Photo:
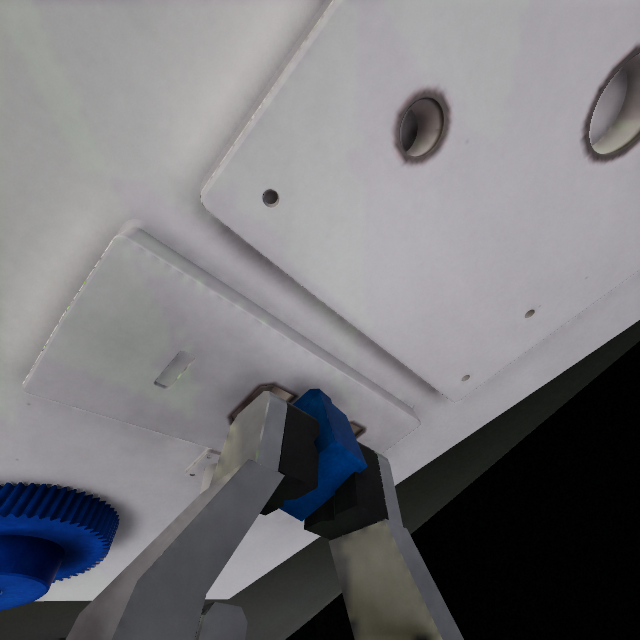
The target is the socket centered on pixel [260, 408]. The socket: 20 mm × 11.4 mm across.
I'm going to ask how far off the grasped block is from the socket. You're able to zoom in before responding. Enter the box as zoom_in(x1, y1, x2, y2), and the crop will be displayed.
zoom_in(210, 350, 420, 560)
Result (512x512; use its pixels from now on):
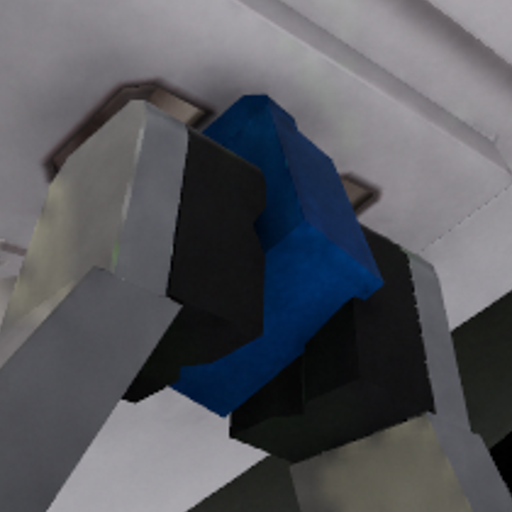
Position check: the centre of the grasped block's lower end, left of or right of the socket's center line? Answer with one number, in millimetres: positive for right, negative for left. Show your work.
Leading end at (227, 143), socket at (122, 142)
Gap along the axis ≈ 3.6 mm
Pushed straight in, it lands at (223, 121)
Its miss has a component of 102.6 px right
Scale that way ≈ 7.68 px/mm
Offset = 102.6 / 7.68 = 13.4 mm
Answer: +13.4
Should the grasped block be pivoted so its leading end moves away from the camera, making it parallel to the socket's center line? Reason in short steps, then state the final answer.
Leading end at (227, 143)
20 mm back along its center line: (253, 270)
If it were straight, that would be at (256, 298)
The difference has a component of 23.4 px toward the camera
At about 5.41 px/mm, that's 23.4 / 5.41 = 4.3 mm
Its back end leans asin(4.3 / 20) = 12° that way, so its leading end points away from the camera
Answer: No
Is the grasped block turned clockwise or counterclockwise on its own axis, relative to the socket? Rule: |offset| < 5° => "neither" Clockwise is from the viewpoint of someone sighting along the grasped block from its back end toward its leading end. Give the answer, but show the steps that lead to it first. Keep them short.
Across its leading end, its midline runs from (181, 184) to (275, 101)
Matched to the socket, that would run from (187, 188) to (269, 97)
So it's rolled about 7° clockwise
Answer: Clockwise
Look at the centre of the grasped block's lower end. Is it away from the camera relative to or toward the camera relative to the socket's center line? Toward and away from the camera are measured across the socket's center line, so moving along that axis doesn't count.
Toward
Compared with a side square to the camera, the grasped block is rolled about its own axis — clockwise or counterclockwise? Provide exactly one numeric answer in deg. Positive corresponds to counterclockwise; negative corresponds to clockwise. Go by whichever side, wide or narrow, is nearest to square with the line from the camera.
+34
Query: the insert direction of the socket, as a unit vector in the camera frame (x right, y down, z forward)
[-0.20, -0.52, 0.83]
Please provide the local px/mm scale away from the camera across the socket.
5.2
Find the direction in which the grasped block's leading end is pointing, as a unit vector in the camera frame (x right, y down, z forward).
[-0.19, -0.33, 0.93]
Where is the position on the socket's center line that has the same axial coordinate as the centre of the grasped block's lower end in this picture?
(123, 165)
